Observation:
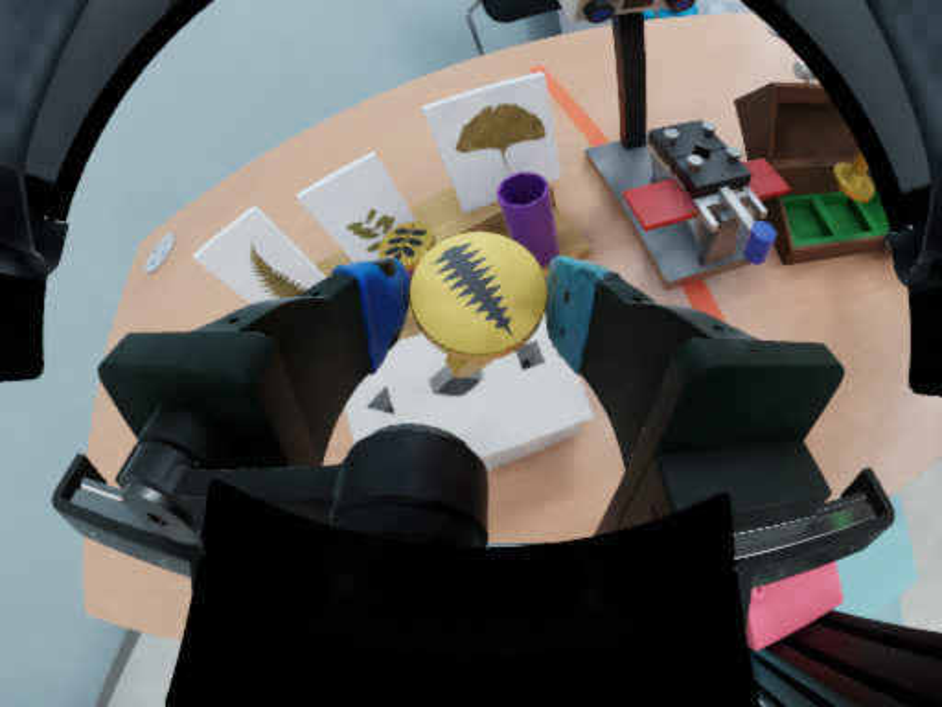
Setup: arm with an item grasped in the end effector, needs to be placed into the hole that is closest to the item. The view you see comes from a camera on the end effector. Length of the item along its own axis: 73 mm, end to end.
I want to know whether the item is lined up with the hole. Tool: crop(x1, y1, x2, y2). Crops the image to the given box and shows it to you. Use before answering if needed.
crop(370, 270, 560, 460)
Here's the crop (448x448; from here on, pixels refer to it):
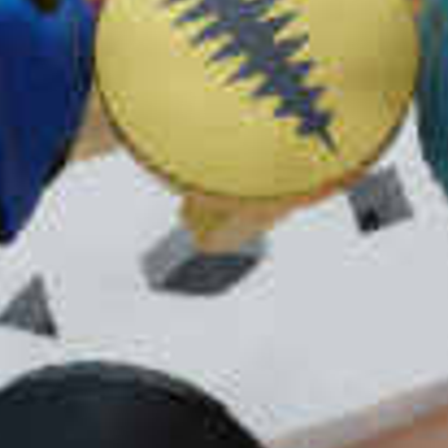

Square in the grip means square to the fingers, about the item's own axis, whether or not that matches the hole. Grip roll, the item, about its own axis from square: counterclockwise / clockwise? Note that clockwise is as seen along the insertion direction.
counterclockwise

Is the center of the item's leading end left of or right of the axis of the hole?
right

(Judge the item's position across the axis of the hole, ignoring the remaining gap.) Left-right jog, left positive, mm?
10.7 mm
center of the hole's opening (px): [205, 255]
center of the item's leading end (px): [255, 214]
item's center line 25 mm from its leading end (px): [255, 171]
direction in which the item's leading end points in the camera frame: [0.01, 0.30, 0.95]

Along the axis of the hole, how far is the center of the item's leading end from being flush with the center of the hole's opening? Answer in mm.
Unclear from nearly end-on: roughly 17 to 40 mm. A side view would settle it.
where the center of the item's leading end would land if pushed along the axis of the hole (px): [252, 257]
